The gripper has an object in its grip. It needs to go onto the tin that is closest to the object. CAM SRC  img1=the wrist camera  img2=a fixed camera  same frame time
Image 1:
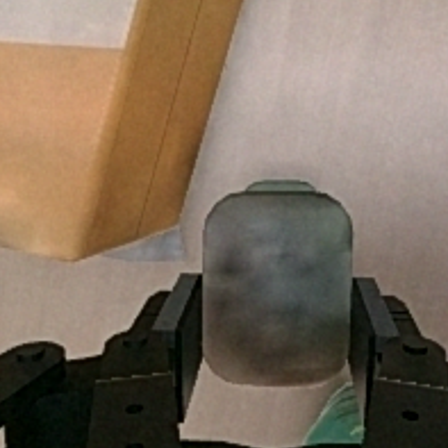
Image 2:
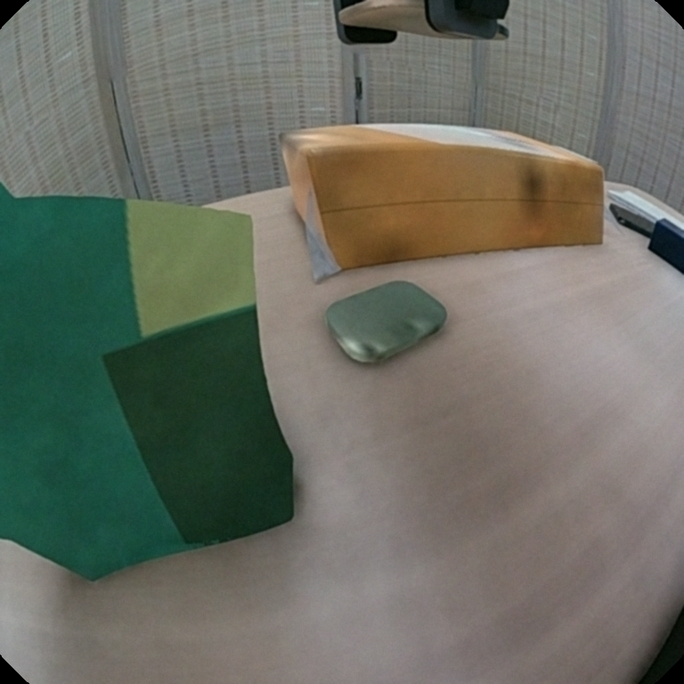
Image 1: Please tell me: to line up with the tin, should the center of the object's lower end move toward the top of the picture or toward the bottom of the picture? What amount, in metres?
0.0127 m down
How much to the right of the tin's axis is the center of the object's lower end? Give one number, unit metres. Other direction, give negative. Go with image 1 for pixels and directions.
0.0022
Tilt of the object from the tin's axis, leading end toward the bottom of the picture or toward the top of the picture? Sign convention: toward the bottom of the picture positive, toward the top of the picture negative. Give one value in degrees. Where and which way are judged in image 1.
0
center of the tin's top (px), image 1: [279, 236]
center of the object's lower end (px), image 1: [276, 287]
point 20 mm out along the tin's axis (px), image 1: [278, 246]
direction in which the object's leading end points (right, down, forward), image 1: [0.01, -0.13, 0.99]
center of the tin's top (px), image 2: [386, 311]
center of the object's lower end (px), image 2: [426, 25]
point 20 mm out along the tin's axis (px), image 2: [389, 274]
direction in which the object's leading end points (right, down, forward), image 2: [0.04, 0.70, 0.71]
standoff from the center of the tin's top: 0.1189 m
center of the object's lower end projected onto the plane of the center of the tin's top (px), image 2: [410, 304]
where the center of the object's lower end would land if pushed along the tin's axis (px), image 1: [284, 210]
